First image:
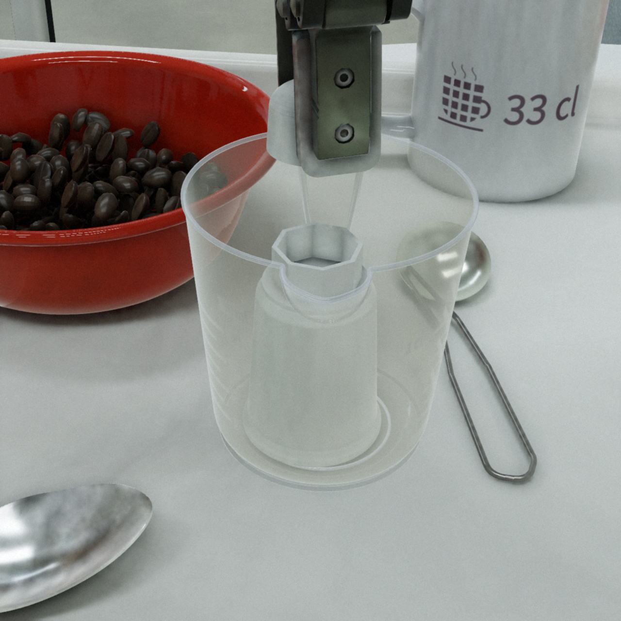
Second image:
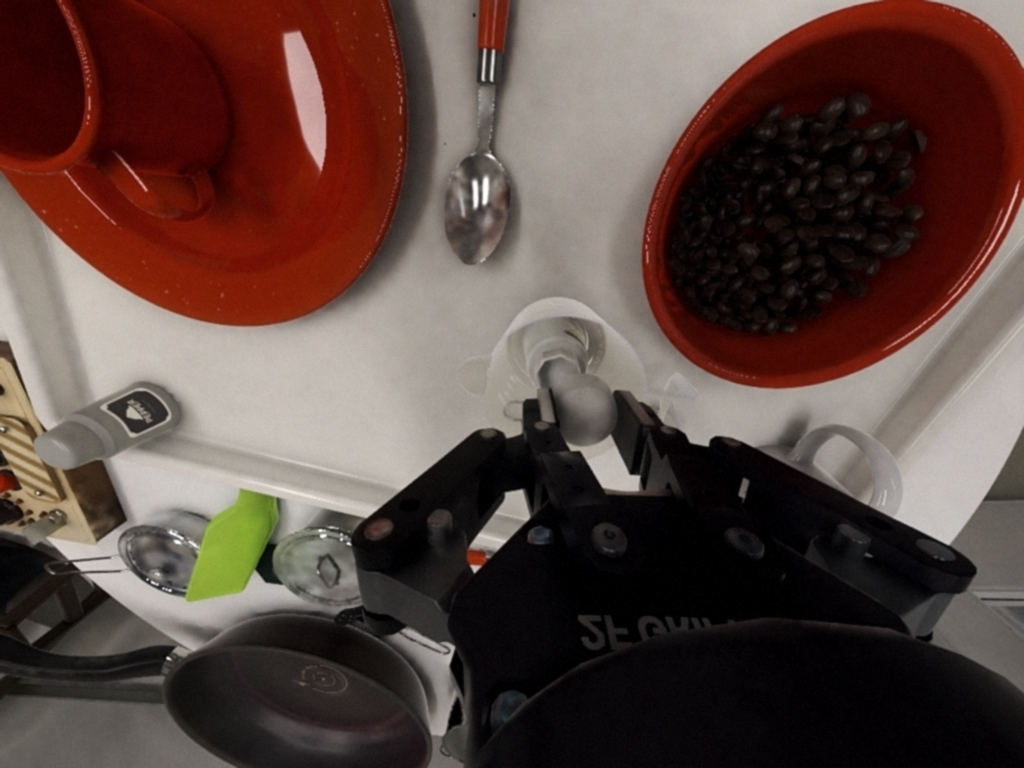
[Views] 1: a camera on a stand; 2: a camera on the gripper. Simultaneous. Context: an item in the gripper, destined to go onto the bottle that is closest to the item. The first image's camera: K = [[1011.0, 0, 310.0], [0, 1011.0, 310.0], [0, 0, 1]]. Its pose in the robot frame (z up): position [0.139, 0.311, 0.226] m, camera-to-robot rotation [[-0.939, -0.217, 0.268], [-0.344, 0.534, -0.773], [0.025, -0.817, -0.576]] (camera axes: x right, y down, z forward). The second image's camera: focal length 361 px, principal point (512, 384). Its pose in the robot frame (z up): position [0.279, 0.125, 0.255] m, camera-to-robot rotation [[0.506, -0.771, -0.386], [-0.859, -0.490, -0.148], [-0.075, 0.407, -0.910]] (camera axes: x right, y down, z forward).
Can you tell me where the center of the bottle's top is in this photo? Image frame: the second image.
(558, 377)

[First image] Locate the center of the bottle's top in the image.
(317, 245)

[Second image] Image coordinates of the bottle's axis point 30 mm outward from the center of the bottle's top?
(560, 402)

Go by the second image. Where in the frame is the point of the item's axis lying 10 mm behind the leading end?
(583, 414)

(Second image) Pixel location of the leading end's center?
(579, 405)

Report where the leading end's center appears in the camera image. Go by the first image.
(323, 143)

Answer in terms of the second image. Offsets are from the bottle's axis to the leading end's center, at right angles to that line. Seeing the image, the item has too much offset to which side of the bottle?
The right

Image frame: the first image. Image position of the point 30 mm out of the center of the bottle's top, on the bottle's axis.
(320, 150)

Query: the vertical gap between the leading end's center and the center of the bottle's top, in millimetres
28 mm

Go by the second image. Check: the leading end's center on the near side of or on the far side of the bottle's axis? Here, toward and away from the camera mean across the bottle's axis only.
Far side

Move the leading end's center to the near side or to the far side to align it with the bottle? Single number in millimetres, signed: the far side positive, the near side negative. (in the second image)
-4

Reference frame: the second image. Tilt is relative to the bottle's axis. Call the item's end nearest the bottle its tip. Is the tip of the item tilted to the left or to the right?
The tip is tilted to the left.

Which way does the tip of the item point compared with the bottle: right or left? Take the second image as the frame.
Left

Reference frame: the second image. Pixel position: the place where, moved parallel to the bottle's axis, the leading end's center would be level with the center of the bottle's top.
(574, 382)

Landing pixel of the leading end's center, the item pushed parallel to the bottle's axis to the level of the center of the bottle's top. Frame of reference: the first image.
(320, 228)

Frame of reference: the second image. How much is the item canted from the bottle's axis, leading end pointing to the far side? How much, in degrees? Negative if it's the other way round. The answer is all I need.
3

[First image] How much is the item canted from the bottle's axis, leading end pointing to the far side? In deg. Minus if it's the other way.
-3

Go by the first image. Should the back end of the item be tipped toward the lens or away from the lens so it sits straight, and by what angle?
Toward the lens, 3°
